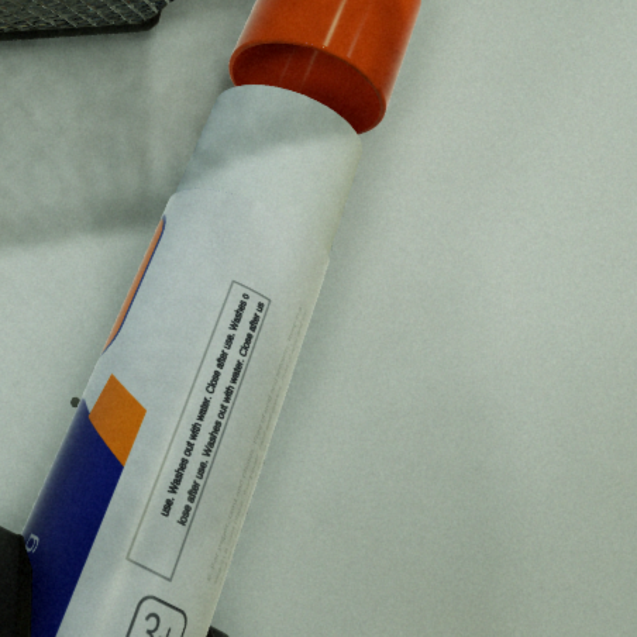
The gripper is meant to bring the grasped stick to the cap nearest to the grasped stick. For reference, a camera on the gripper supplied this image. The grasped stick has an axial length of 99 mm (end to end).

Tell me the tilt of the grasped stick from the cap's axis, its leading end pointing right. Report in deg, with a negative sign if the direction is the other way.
0
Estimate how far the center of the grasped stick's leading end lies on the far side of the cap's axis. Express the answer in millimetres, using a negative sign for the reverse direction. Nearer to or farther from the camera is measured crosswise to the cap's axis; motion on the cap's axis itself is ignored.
-1.7
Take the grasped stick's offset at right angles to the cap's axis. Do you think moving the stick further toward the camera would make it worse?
Yes
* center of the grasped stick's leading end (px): (286, 131)
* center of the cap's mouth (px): (303, 91)
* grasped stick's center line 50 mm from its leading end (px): (169, 432)
